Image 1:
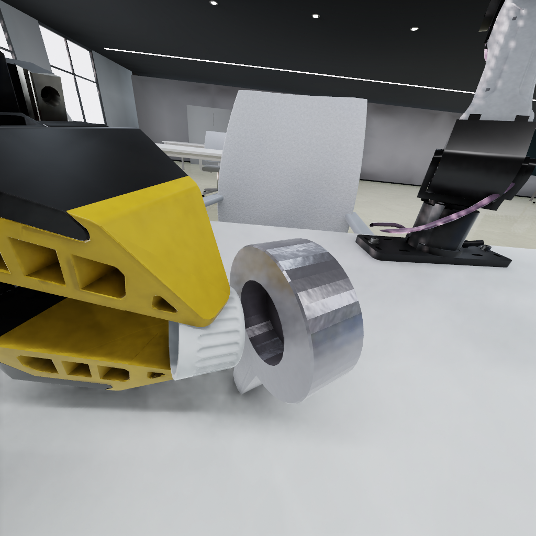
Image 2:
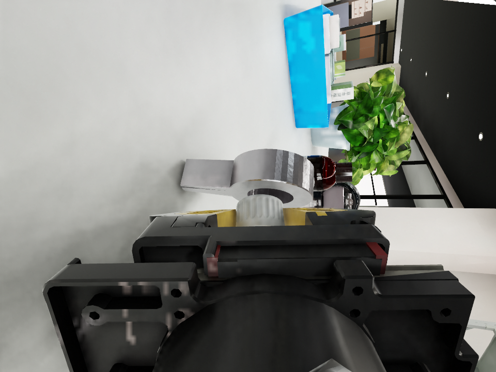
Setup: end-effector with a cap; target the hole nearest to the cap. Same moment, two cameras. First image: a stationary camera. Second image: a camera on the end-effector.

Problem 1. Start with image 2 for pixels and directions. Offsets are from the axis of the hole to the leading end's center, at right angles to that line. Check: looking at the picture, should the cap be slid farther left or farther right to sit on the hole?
Farther right
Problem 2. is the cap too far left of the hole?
yes
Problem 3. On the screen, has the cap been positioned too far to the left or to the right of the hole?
It has been positioned too far to the left.
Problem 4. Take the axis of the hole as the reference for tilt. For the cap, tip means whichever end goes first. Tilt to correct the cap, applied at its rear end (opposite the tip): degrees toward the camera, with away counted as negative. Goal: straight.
-8.9°
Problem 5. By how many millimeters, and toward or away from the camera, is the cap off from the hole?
5.5 mm toward the camera.
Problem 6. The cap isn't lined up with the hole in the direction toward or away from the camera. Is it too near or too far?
Too near
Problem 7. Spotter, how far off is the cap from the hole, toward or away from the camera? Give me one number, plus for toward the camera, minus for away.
+5.5 mm
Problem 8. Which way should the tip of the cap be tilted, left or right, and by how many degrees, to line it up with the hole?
Right, 7.5 degrees
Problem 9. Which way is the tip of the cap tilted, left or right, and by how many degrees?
Left, 7.5 degrees
